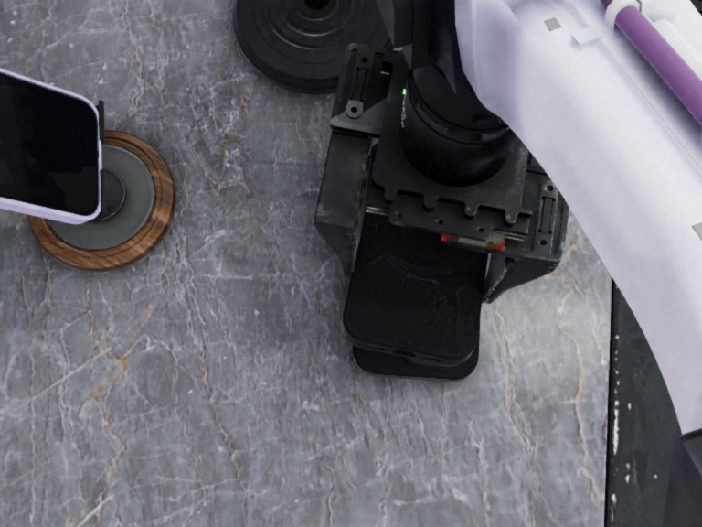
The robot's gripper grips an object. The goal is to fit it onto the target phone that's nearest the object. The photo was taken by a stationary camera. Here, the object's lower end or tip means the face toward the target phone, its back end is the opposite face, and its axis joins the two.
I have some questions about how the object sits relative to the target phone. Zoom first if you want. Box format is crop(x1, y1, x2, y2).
crop(220, 40, 640, 460)
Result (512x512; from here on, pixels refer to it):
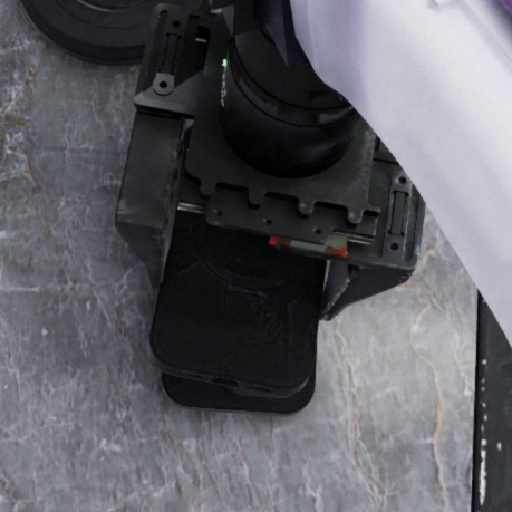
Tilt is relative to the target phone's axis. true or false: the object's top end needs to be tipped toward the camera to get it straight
true
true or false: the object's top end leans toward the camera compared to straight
false
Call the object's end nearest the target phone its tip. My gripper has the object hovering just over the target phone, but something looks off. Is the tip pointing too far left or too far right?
Too far left.
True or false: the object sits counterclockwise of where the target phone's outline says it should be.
False.
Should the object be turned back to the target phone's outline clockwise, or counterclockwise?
counterclockwise
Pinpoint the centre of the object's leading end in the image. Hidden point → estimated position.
(248, 244)
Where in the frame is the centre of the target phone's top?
(245, 260)
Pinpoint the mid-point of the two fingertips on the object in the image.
(242, 275)
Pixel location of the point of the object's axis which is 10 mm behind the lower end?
(251, 234)
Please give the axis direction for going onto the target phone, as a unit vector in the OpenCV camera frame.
[0.02, 0.28, 0.96]
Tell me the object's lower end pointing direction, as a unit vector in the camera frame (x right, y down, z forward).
[-0.08, 0.47, 0.88]
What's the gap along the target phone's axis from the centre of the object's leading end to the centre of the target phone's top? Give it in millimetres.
29.0 mm
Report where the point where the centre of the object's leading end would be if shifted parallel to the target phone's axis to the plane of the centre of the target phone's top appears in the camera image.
(245, 262)
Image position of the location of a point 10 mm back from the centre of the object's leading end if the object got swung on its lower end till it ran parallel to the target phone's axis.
(249, 238)
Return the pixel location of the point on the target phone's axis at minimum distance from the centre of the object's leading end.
(248, 243)
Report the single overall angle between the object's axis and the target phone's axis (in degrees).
13.4
